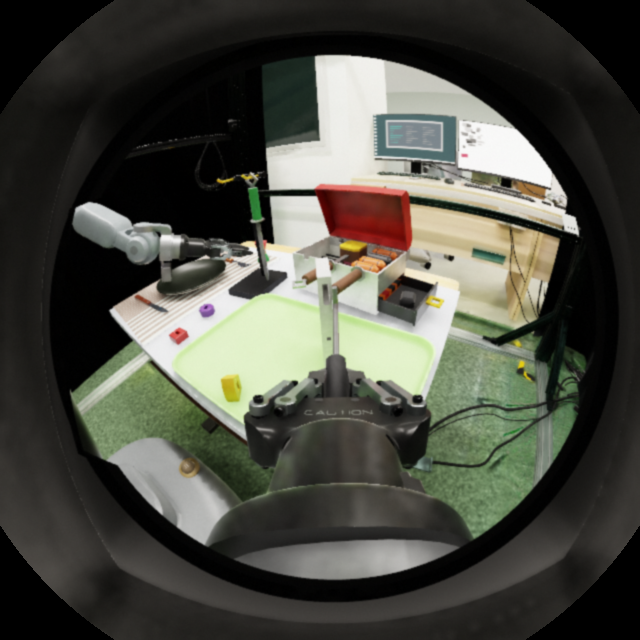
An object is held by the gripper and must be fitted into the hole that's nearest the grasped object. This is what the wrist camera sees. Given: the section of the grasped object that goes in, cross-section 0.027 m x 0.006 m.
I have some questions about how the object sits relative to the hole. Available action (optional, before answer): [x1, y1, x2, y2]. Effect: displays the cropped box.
[290, 260, 400, 370]
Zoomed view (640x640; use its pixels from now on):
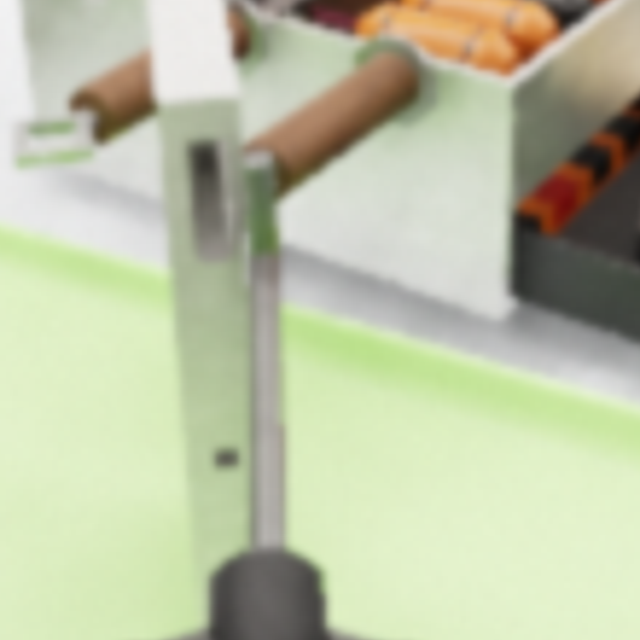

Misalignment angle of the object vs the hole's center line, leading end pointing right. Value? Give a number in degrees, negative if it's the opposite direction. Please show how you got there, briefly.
Leading end at x=262, y=205
50 mm back along its center line: x=263, y=369
If it were straight, that would be at x=288, y=351
The difference has a component of 27.1 px left
At about 5.76 px/mm, that's 27.1 / 5.76 = 4.7 mm
Its back end leans asin(4.7 / 50) = 5° that way, so its leading end points right
Final answer: 5

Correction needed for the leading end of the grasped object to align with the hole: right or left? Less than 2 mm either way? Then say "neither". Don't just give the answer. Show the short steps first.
Leading end at x=262, y=205, hole at x=210, y=203
Gap along the axis ≈ 3.1 mm
Pushed straight in, it lands at x=260, y=198
Its miss has a component of 50.4 px right
Scale that way ≈ 4.96 px/mm
Offset = 50.4 / 4.96 = 10.2 mm
Final answer: left

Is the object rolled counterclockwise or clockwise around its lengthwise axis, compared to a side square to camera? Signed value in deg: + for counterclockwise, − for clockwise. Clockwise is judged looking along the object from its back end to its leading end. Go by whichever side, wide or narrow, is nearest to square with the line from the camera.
3

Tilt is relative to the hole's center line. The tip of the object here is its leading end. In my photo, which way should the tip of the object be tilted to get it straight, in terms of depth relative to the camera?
Away from the camera
